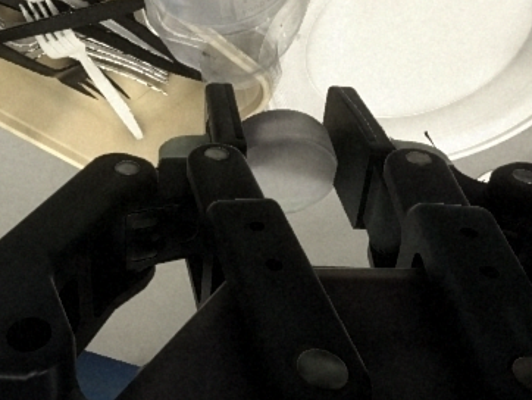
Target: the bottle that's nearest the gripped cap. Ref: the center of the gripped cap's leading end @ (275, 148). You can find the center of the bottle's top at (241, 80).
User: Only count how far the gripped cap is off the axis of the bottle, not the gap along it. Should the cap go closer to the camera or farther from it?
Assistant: Closer
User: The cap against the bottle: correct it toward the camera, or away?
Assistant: toward the camera
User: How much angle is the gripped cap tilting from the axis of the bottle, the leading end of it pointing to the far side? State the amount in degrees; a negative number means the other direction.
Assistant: 6
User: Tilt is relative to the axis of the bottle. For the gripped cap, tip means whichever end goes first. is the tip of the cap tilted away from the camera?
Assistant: yes
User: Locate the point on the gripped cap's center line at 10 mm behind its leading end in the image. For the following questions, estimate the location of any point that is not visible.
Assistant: (280, 174)
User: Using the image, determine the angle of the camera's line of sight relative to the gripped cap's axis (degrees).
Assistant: 45
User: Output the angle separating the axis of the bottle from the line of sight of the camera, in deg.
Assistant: 44
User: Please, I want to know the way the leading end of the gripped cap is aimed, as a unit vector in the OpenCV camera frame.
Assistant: [0.01, -0.64, 0.77]
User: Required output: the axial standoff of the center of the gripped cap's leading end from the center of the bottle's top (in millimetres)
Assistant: 26.8
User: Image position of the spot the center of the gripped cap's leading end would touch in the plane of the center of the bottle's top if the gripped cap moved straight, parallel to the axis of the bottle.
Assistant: (261, 82)
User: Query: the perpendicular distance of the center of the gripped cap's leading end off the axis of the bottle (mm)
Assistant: 6.1
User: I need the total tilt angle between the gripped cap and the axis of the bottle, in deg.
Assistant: 6
